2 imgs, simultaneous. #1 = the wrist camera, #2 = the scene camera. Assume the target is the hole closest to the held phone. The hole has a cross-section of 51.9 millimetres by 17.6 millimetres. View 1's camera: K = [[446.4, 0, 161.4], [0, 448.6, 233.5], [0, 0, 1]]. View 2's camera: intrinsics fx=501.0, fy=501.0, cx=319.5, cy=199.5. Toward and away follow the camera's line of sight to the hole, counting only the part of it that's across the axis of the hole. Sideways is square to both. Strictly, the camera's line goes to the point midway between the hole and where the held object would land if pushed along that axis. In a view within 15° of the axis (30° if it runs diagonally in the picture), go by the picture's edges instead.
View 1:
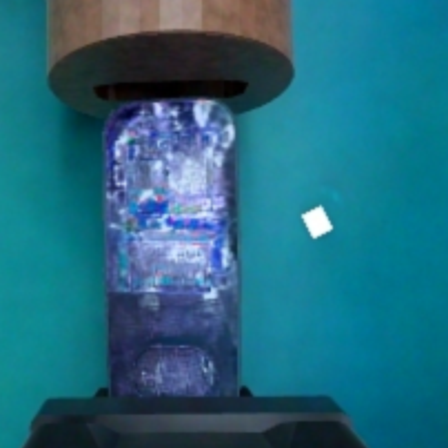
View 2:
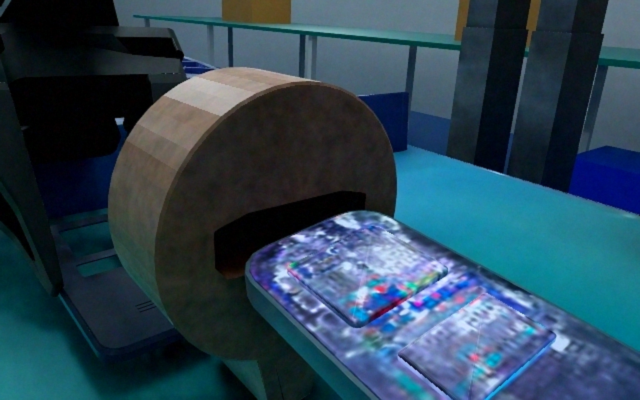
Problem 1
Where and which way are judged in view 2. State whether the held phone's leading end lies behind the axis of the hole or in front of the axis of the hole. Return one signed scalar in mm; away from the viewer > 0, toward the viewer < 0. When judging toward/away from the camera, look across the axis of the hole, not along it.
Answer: +1.2
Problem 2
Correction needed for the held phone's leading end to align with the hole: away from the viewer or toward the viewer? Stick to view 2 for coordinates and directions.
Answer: Toward
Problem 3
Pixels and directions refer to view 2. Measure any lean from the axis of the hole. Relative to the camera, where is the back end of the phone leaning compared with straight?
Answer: Away from the camera
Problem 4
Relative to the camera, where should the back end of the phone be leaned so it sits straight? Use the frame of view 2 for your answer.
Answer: Toward the camera
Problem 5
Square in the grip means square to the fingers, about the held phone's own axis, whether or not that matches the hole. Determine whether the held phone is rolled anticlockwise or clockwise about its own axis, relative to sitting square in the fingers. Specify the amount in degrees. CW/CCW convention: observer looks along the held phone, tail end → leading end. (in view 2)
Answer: Anticlockwise, 9 degrees
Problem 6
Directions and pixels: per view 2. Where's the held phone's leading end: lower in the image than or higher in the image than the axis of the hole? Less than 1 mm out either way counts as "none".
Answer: Lower
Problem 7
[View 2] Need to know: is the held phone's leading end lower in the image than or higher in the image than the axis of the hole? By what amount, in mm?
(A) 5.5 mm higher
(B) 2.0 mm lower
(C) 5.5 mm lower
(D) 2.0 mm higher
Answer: B
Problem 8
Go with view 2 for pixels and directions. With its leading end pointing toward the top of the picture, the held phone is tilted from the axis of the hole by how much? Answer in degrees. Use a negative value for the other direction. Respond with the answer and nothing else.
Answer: +4
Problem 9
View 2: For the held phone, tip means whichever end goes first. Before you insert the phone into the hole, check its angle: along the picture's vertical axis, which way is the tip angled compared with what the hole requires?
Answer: Up
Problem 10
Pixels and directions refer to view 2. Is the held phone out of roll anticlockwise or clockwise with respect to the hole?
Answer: Anticlockwise
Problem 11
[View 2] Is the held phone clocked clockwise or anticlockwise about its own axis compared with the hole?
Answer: Anticlockwise
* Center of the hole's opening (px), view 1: (170, 90)
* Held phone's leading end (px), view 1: (169, 101)
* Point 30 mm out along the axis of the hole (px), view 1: (172, 177)
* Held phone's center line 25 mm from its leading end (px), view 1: (170, 173)
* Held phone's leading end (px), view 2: (303, 241)
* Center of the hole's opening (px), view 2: (297, 230)
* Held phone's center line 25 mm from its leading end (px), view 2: (363, 285)
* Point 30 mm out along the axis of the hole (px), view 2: (373, 273)
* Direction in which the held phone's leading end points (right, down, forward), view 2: [-0.62, -0.37, 0.69]
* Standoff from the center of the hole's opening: 2.8 mm
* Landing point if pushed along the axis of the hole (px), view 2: (296, 238)
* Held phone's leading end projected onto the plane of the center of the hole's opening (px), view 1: (169, 93)
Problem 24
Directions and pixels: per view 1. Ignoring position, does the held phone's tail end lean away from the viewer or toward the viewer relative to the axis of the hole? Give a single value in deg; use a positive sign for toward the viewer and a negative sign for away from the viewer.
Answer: -4
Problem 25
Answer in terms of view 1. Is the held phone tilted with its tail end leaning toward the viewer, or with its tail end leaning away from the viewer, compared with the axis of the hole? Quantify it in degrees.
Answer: Away, 4 degrees
